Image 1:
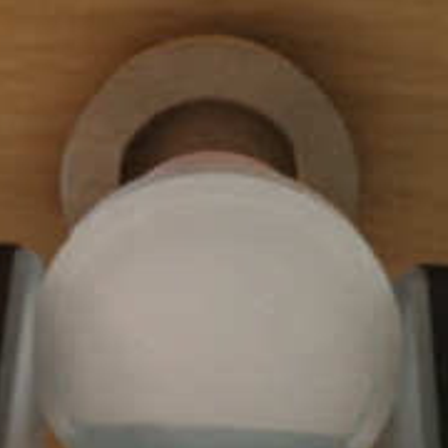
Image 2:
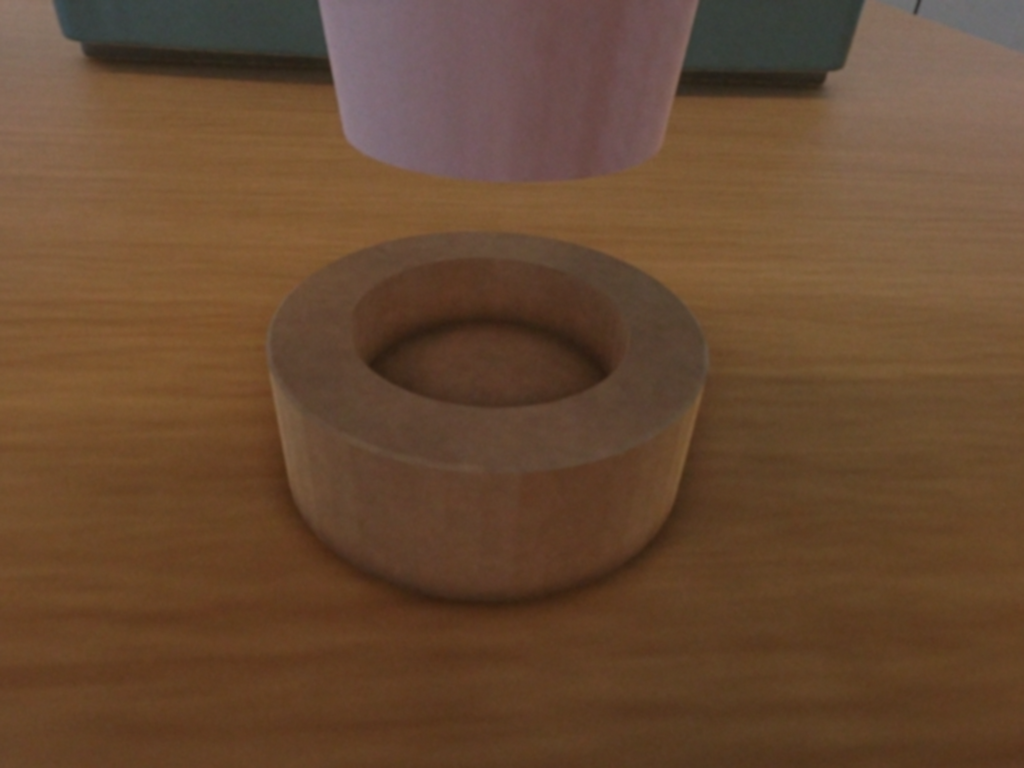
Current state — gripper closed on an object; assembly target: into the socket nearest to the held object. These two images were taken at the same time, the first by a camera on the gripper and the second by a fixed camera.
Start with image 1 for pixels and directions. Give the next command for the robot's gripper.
Move the object 4.4 mm closer to the camera. Then guide it straight in.
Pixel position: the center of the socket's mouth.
(209, 192)
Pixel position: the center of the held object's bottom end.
(212, 254)
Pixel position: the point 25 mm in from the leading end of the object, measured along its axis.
(213, 296)
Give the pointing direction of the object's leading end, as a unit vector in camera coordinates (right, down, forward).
[0.04, -0.21, 0.98]
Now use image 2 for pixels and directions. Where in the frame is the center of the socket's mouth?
(490, 321)
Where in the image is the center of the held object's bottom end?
(504, 127)
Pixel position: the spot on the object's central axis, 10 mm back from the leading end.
(506, 50)
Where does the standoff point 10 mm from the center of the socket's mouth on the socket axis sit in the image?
(492, 269)
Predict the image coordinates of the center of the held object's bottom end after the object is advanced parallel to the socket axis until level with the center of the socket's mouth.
(494, 334)
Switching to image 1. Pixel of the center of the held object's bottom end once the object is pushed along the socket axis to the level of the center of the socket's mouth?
(210, 209)
